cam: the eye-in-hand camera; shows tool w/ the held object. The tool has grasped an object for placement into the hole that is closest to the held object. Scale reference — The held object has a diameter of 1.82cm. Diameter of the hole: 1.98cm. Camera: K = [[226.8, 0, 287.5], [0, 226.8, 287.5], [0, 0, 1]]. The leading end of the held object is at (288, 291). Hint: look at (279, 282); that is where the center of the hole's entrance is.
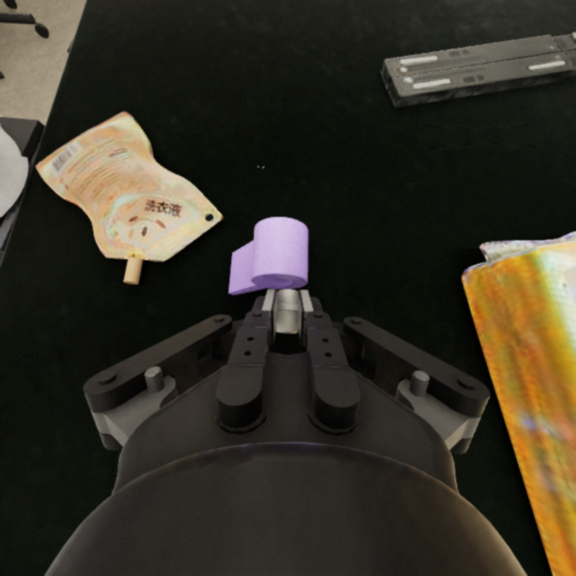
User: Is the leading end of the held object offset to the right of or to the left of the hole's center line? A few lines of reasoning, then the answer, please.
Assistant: Leading end at (288, 291), hole at (279, 282)
Gap along the axis ≈ 6.2 mm
Pushed straight in, it lands at (288, 283)
Its miss has a component of 9.1 px right
Scale that way ≈ 1.35 px/mm
Offset = 9.1 / 1.35 = 6.7 mm
Final answer: right
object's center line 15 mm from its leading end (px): (287, 311)
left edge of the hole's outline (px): (265, 281)
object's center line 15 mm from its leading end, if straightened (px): (287, 311)
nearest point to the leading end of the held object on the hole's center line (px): (279, 290)
